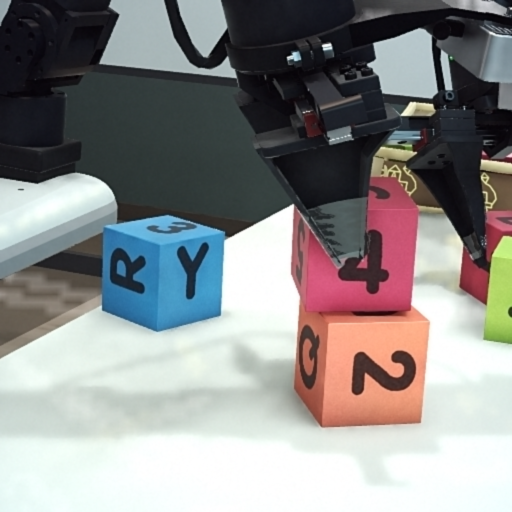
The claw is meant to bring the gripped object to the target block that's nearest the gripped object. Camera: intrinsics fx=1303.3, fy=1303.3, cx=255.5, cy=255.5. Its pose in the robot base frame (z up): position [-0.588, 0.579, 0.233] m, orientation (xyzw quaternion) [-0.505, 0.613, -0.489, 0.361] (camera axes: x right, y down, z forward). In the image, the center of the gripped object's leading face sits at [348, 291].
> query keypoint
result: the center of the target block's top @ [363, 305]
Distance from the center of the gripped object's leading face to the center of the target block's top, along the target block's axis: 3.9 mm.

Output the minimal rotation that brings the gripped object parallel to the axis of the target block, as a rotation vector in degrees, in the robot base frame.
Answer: [2, 5, 0]
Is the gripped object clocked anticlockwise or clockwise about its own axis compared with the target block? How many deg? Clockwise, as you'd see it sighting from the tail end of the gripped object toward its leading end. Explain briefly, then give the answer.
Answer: Across its leading end, its midline runs from [297, 292] to [399, 291]
Matched to the target block, that would run from [298, 294] to [397, 289]
So it's rolled about 7° clockwise
Final answer: 7° clockwise
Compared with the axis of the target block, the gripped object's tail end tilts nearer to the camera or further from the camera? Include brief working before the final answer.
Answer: Leading end at [348, 291]
10 mm back along its center line: [350, 272]
If it were straight, that would be at [350, 271]
The difference has a component of 0.5 px nearer to the camera
At about 0.56 px/mm, that's 0.5 / 0.56 = 0.9 mm
Its tail end leans asin(0.9 / 10) = 5° that way, so its leading end points further from the camera
Final answer: nearer
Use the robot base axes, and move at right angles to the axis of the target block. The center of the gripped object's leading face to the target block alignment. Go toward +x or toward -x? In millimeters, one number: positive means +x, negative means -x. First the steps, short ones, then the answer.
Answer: Move to the right ≈ 7.4 mm, along [-0.32, -0.95, 0.00]
Move further from the camera ≈ -7.9 mm, along [0.95, -0.32, 0.00]
x: 7.4 × -0.32 + -7.9 × 0.95 = -9.9 mm
Final answer: -9.9
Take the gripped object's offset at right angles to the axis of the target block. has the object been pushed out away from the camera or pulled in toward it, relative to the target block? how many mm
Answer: pushed out away from the camera, 7.9 mm
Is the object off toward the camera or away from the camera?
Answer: away from the camera
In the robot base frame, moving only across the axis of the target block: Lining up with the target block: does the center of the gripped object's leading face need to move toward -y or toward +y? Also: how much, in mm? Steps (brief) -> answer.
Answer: Move to the right ≈ 7.4 mm, along [-0.32, -0.95, 0.00]
Move further from the camera ≈ -7.9 mm, along [0.95, -0.32, 0.00]
y: 7.4 × -0.95 + -7.9 × -0.32 = -4.5 mm
Final answer: 4.5 mm -y
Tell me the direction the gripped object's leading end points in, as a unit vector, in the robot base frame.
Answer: [0.08, -0.04, -1.00]
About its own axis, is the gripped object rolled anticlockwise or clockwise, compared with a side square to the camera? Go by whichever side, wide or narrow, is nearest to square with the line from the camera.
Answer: anticlockwise
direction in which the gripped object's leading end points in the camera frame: [-0.03, 0.94, 0.34]
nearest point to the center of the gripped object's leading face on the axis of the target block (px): [363, 297]
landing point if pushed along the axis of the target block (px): [348, 299]
